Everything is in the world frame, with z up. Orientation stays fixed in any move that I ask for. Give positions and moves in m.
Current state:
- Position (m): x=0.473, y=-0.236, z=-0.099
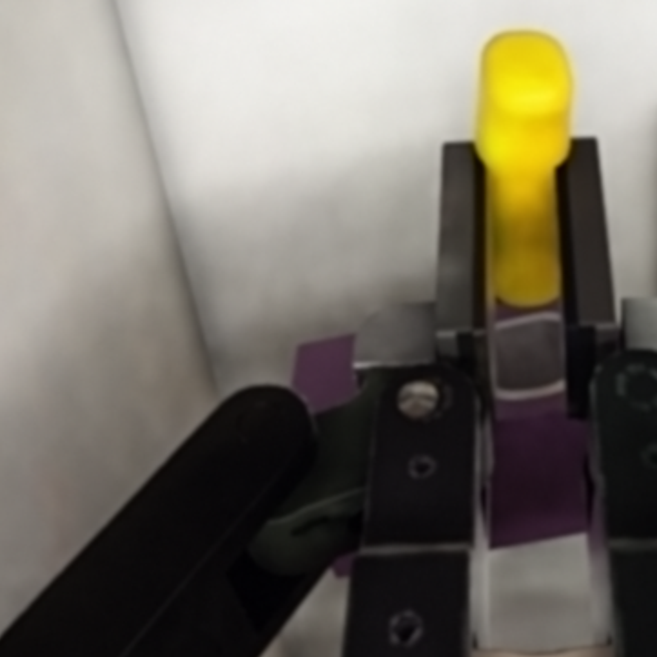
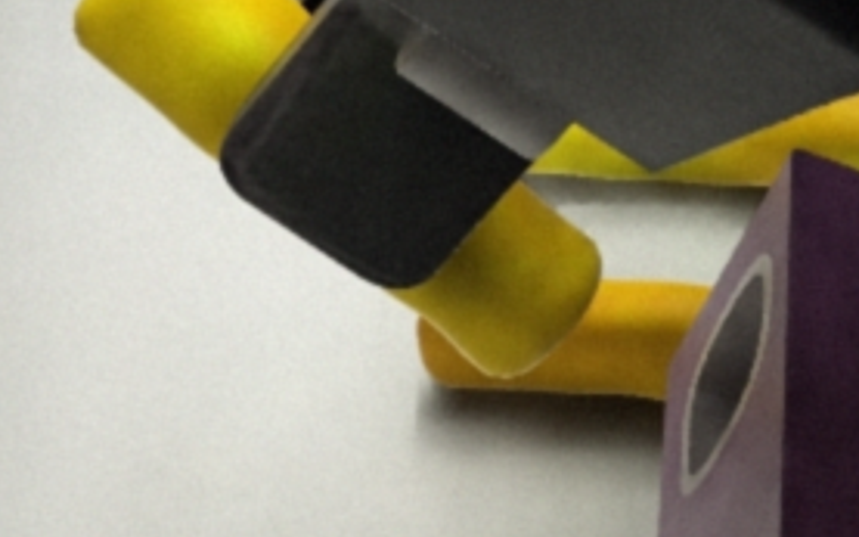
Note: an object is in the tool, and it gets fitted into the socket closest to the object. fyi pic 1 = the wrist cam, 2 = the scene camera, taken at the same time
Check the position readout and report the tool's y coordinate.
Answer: -0.236 m
